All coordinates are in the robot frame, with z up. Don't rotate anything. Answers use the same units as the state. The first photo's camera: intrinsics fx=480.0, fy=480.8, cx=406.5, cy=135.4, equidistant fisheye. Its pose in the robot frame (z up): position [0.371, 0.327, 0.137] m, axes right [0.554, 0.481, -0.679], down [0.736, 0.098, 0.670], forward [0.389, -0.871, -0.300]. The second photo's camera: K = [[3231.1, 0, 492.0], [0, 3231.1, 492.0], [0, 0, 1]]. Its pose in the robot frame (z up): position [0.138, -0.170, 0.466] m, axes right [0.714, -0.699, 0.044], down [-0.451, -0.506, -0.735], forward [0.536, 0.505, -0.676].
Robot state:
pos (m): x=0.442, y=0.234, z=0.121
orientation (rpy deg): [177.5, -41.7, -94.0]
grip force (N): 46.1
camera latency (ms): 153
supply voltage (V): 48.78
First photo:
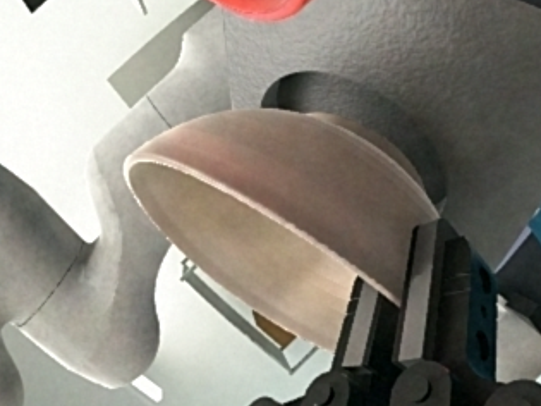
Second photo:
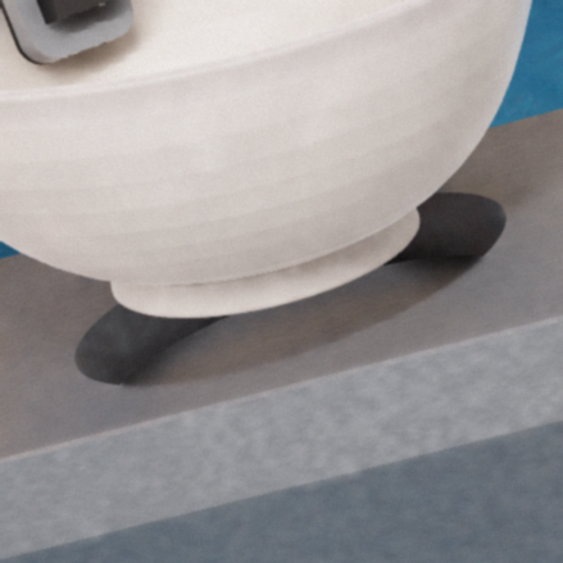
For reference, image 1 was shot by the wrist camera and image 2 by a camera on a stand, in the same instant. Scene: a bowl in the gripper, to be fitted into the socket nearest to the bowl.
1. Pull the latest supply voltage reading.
48.78 V
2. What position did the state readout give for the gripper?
x=0.442, y=0.234, z=0.121
